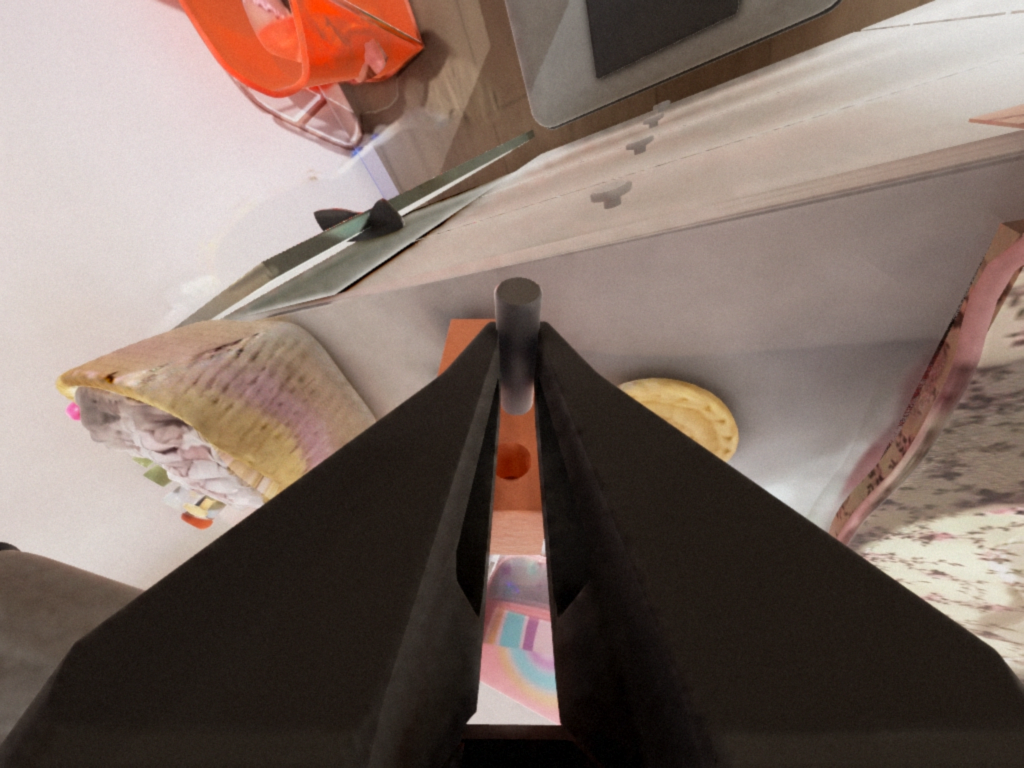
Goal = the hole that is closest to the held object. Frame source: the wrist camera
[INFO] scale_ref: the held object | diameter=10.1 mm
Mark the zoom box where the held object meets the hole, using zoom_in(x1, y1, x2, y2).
zoom_in(390, 250, 650, 510)
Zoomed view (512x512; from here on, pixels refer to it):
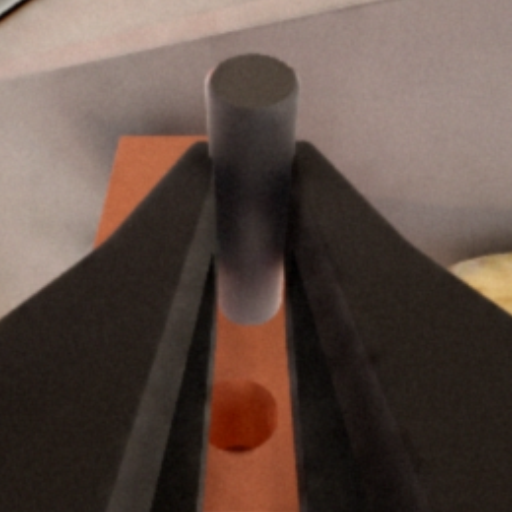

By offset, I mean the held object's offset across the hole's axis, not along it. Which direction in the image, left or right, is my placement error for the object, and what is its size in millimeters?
Right, 2.2 mm

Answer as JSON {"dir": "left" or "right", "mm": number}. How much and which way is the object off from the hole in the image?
{"dir": "right", "mm": 2.2}

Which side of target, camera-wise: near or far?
Far.

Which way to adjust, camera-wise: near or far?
Near.

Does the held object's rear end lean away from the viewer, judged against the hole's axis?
No

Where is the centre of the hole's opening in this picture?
[237, 413]

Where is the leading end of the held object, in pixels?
[249, 303]

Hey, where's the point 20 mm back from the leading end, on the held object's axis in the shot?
[250, 226]

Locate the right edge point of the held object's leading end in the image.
[280, 303]

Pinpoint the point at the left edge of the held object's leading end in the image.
[217, 303]

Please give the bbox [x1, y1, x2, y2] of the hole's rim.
[195, 378, 278, 452]

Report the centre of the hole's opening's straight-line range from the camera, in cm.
11.9 cm

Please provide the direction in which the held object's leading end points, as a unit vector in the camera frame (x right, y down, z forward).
[0.00, 0.58, 0.81]

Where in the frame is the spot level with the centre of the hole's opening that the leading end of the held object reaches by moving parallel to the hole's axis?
[248, 384]

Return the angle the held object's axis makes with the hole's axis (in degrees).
8 degrees
